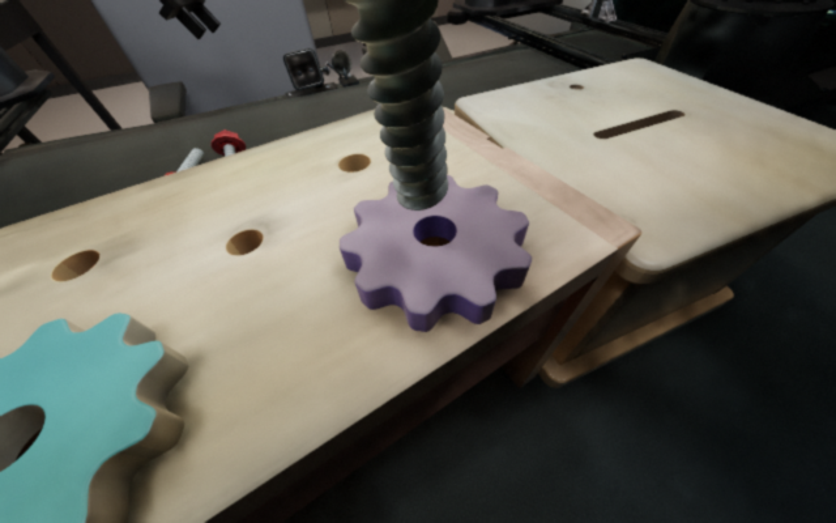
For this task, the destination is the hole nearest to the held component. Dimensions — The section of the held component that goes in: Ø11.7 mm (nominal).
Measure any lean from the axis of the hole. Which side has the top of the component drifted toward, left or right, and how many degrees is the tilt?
Left, 4°
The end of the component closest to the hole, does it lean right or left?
It leans right.
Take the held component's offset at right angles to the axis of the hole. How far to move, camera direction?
5.9 mm away from the camera.
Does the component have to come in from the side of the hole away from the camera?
No
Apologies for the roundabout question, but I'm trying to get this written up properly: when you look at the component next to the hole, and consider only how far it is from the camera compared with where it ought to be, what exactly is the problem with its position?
It's too close to the camera
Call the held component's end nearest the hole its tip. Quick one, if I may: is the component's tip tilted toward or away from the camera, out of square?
Away
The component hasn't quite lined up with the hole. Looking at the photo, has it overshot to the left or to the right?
It has overshot to the left.
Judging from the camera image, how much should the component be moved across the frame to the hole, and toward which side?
3.3 mm toward the right
